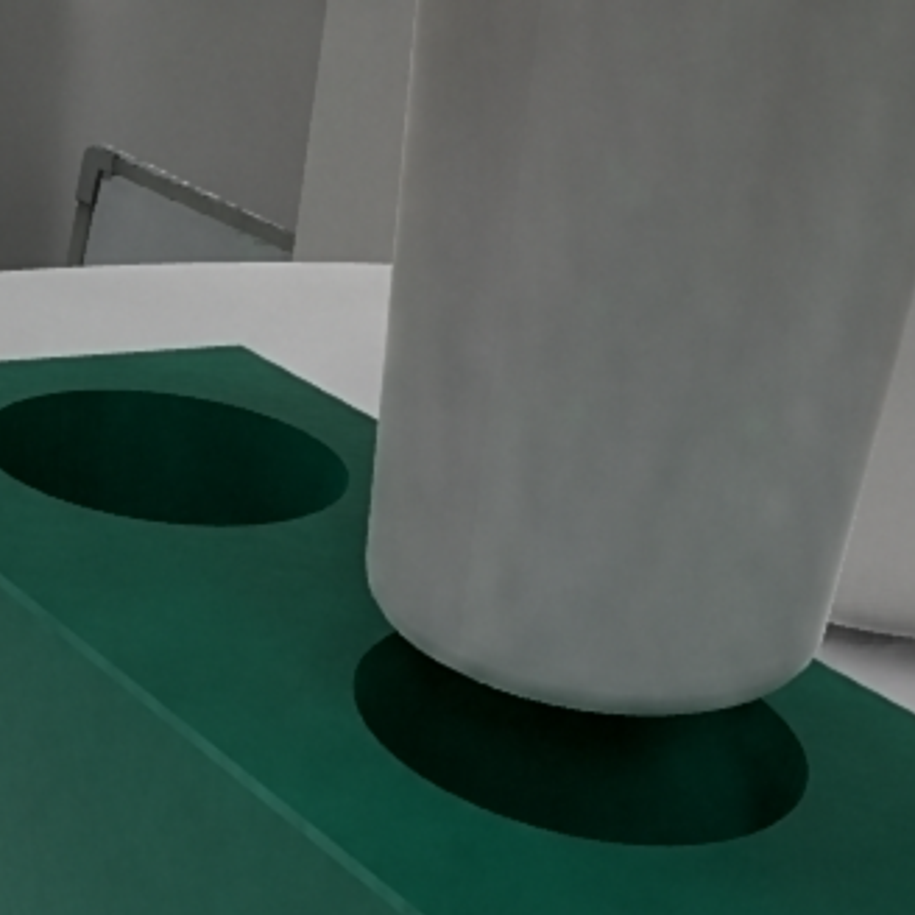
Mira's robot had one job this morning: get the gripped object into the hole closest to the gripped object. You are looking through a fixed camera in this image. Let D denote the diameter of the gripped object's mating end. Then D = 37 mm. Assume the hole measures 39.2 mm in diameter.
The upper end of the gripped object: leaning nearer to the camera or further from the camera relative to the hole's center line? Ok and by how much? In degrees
nearer, 2.5°

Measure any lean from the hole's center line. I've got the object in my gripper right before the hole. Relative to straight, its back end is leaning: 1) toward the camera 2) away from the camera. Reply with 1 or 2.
1

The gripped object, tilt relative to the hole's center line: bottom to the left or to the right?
right

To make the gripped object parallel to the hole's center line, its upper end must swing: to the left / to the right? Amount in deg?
right, 3.1°

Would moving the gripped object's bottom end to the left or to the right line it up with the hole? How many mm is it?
right, 1.4 mm

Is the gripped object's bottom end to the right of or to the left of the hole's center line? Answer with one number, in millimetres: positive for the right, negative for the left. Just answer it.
-1.4

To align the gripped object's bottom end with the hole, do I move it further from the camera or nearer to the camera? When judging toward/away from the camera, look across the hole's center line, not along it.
further

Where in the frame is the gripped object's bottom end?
[589, 613]

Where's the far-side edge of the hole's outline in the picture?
[602, 626]

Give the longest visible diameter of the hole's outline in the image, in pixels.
466 px

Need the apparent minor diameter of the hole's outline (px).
210 px

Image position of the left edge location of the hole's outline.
[358, 663]

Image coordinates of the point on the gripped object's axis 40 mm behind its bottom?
[684, 84]

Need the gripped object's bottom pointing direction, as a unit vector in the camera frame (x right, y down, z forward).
[-0.11, 0.83, 0.54]

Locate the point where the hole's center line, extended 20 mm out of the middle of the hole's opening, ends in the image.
[636, 495]

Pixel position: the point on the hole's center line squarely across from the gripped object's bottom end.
[607, 612]

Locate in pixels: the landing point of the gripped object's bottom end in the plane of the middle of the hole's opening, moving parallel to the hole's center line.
[564, 718]
